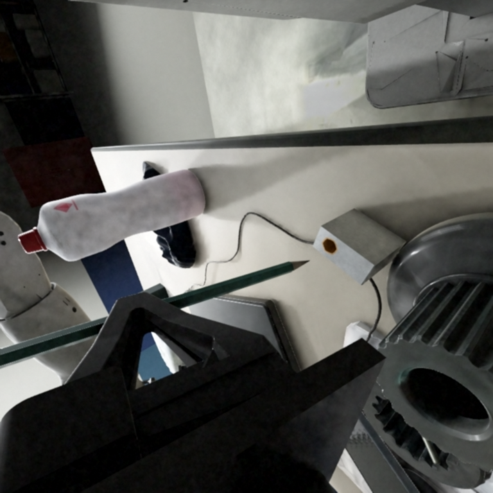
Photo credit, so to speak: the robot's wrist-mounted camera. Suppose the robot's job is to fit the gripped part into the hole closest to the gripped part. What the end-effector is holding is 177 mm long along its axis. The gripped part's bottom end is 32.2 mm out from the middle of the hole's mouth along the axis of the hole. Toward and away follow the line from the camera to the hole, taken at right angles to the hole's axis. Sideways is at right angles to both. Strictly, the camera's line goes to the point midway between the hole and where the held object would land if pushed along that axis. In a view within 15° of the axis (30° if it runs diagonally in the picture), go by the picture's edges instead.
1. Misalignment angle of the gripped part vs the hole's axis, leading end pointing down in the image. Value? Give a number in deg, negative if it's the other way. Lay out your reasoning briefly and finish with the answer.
Leading end at (310, 260)
50 mm back along its center line: (250, 279)
If it were straight, that would be at (255, 293)
The difference has a component of 15.1 px up in the image
At about 1.68 px/mm, that's 15.1 / 1.68 = 9.0 mm
Its rear end leans asin(9.0 / 50) = 10° that way, so its leading end points down in the image
=> 10

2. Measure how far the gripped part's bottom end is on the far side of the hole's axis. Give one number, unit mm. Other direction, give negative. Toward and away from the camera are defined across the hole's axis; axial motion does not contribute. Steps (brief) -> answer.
Leading end at (310, 260), hole at (329, 246)
Gap along the axis ≈ 32.2 mm
Pushed straight in, it lands at (337, 243)
Its miss has a component of 8.1 px closer to the camera
Scale that way ≈ 0.98 px/mm
Offset = 8.1 / 0.98 = 8.3 mm
=> -8.3

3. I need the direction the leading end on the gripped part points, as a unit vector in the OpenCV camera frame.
[0.84, -0.20, 0.50]

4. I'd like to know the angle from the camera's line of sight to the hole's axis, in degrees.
44
